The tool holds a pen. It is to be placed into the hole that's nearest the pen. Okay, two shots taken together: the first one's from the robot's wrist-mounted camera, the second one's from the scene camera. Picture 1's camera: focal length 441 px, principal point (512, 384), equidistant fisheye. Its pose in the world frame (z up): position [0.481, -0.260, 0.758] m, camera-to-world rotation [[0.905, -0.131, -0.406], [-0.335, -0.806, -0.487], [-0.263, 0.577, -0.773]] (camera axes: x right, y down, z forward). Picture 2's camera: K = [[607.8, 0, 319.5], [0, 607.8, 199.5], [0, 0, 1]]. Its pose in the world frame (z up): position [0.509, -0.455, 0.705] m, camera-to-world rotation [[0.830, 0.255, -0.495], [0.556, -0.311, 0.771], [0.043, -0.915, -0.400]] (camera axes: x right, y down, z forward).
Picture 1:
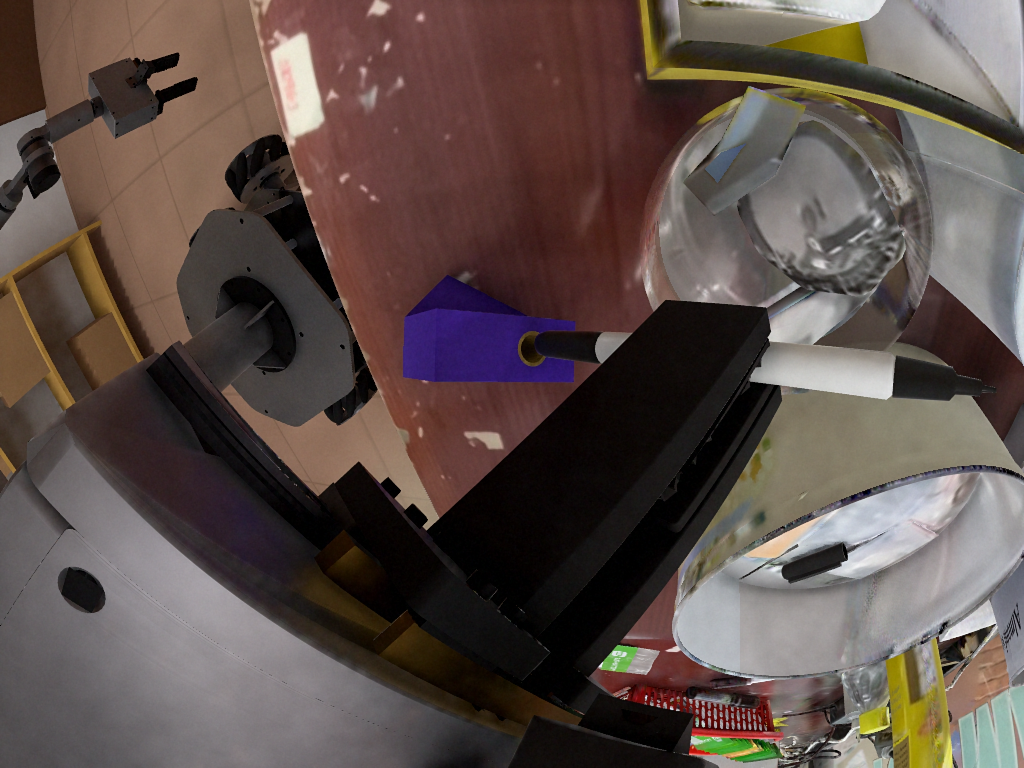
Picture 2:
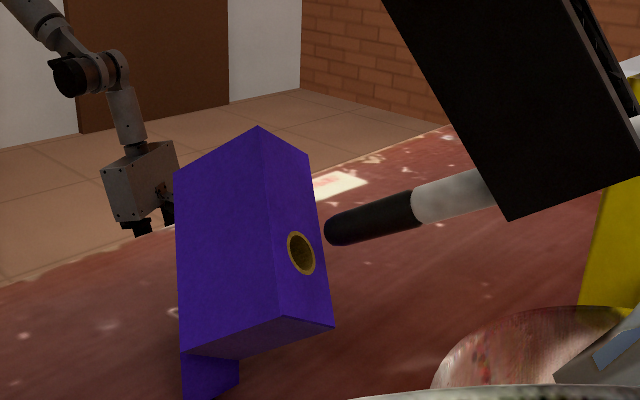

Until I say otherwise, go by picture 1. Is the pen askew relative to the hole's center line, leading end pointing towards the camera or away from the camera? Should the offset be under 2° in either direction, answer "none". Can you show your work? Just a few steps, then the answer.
If it were straight, the pen would be seen about 35° from end-on
It's seen about 42° from end-on
Its back end leans 42 - 35 = 7° away from the camera, so its leading end points towards the camera
Answer: towards
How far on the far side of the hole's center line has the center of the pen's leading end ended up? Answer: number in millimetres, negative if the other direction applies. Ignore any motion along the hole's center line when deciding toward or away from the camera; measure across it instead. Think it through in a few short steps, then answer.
Picture 1: leading end at (540, 343), hole at (533, 348)
Picture 2: leading end at (329, 233), hole at (301, 252)
Let g be the gap along the axis, d the offset away from picture 1's camera, and s the offset downward in picture 1
s ≈ -1.8 mm
In picture 1 it looks 2.8 mm out along the axis: 0.55 g + 0.83 d + 0.01 s = 2.8
In picture 2 it looks 9.3 mm out along the axis: 0.85 g - 0.2 d - 0.49 s = 9.3
Solving: g = 9.3 mm, d = -2.7 mm
Answer: -2.7
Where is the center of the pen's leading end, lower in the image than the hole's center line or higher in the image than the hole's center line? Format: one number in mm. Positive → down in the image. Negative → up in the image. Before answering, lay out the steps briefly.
Leading end at (540, 343), hole at (533, 348)
Gap along the axis ≈ 9.2 mm
Pushed straight in, it lands at (526, 343)
Its miss has a component of 4.9 px up in the image
Scale that way ≈ 2.74 px/mm
Offset = 4.9 / 2.74 = 1.8 mm
Answer: -1.8
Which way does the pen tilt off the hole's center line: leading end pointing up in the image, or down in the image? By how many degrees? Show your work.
Leading end at (540, 343)
50 mm back along its center line: (664, 352)
If it were straight, that would be at (651, 340)
The difference has a component of 12.5 px down in the image
At about 3.82 px/mm, that's 12.5 / 3.82 = 3.3 mm
Its back end leans asin(3.3 / 50) = 4° that way, so its leading end points up in the image
Answer: up, 4°
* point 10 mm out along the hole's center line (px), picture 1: (548, 348)
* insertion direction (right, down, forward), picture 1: [-0.51, -0.06, 0.86]
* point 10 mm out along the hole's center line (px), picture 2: (330, 240)
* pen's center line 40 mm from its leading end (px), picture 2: (461, 193)
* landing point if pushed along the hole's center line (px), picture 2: (303, 244)
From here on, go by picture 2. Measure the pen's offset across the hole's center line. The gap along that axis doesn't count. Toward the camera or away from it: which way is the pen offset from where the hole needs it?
Away
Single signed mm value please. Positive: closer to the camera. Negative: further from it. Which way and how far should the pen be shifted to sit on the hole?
2.7
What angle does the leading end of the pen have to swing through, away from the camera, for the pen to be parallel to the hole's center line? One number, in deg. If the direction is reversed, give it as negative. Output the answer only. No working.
-6
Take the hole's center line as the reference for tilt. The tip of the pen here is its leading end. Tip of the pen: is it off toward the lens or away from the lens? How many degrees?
Away from the lens, 6°
